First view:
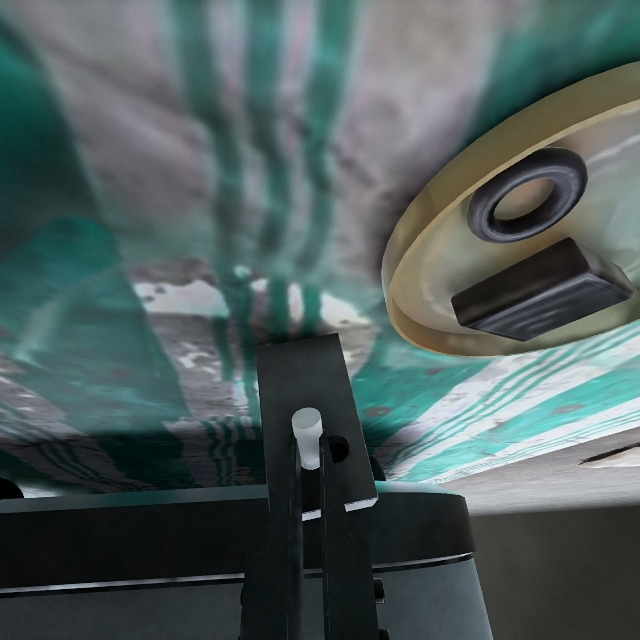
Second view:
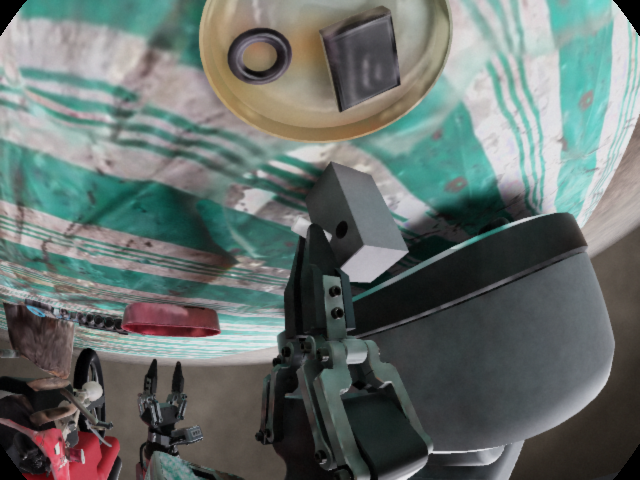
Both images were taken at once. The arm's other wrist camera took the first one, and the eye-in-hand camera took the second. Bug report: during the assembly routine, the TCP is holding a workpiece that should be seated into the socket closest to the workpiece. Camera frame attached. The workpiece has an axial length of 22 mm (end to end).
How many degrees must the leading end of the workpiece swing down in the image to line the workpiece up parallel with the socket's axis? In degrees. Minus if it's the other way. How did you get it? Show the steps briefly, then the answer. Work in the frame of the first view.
Leading end at (312, 459)
20 mm back along its center line: (303, 421)
If it were straight, that would be at (307, 446)
The difference has a component of 26.6 px up in the image
At about 3.23 px/mm, that's 26.6 / 3.23 = 8.2 mm
Its back end leans asin(8.2 / 20) = 24° that way, so its leading end points down in the image
=> -24
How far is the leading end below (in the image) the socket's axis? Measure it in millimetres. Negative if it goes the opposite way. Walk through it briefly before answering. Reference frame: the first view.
Leading end at (312, 459), socket at (334, 448)
Gap along the axis ≈ 5.5 mm
Pushed straight in, it lands at (314, 462)
Its miss has a component of 13.2 px down in the image
Scale that way ≈ 2.83 px/mm
Offset = 13.2 / 2.83 = 4.7 mm
=> 4.7
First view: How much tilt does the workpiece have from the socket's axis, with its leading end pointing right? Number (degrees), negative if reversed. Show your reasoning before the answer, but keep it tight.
Leading end at (312, 459)
20 mm back along its center line: (303, 421)
If it were straight, that would be at (307, 446)
The difference has a component of 4.8 px left
At about 3.14 px/mm, that's 4.8 / 3.14 = 1.5 mm
Its back end leans asin(1.5 / 20) = 4° that way, so its leading end points right
=> 4
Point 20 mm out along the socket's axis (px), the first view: (332, 435)
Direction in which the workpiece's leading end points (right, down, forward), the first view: [0.14, 0.83, 0.54]
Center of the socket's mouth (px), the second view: (341, 229)
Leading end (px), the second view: (327, 241)
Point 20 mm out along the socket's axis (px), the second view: (311, 224)
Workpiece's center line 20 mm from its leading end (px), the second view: (297, 225)
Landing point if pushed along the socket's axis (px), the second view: (335, 242)
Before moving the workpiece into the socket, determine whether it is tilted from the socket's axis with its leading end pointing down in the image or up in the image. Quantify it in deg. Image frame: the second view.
Down, 18 deg
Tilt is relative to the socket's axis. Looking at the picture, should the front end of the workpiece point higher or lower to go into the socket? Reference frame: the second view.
higher
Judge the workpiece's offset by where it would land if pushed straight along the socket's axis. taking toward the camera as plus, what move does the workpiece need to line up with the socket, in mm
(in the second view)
+4.0 mm
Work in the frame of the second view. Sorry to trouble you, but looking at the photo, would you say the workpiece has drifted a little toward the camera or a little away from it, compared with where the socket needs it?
away
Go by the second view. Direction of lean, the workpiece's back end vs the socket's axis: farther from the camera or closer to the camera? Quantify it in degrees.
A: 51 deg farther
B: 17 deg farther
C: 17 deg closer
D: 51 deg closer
B
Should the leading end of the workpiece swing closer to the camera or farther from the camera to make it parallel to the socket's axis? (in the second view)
Farther
